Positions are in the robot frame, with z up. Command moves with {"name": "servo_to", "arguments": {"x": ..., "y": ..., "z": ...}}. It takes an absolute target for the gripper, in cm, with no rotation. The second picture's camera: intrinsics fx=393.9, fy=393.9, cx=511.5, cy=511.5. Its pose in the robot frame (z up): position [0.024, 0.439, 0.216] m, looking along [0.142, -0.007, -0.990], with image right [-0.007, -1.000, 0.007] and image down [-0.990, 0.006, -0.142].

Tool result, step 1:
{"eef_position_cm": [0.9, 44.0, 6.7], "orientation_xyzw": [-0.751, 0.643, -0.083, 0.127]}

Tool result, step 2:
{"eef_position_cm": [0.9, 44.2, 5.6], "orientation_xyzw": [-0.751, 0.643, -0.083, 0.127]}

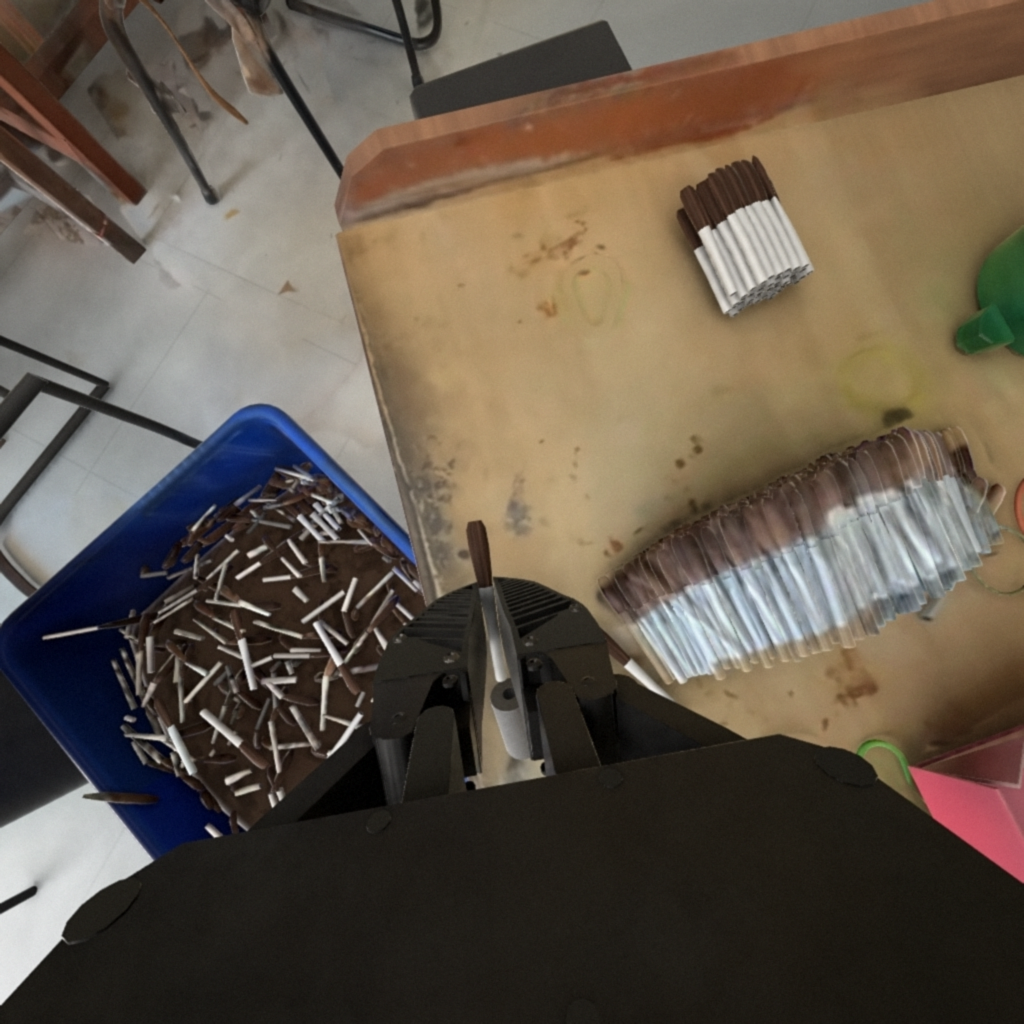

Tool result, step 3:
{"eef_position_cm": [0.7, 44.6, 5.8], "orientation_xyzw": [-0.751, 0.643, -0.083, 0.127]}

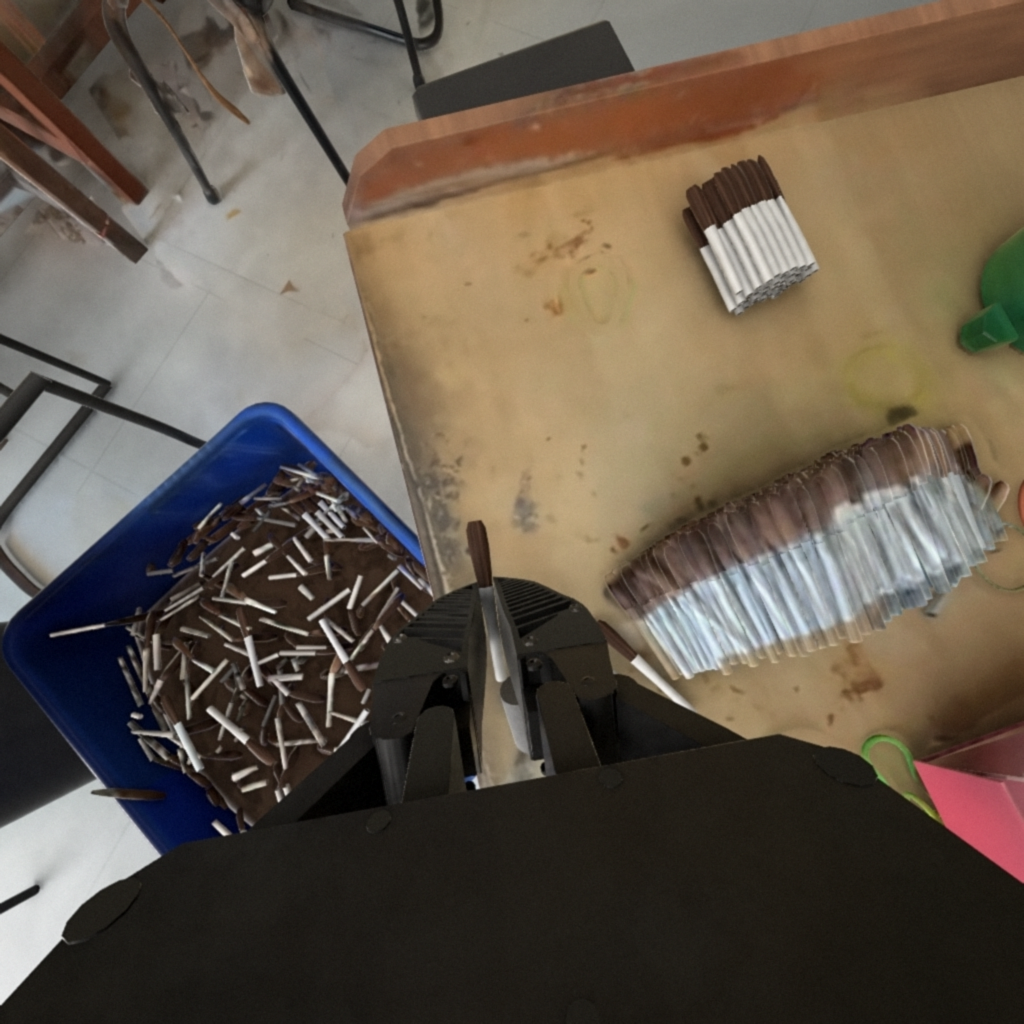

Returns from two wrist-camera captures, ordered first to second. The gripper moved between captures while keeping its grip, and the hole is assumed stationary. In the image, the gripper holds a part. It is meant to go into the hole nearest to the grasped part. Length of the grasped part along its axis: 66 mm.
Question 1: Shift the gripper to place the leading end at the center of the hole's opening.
{"name": "servo_to", "arguments": {"x": 0.1, "y": 43.9, "z": 5.0}}

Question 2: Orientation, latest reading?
[-0.751, 0.643, -0.083, 0.127]

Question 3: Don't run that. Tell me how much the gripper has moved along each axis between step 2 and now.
[-0.2, 0.4, 0.2]
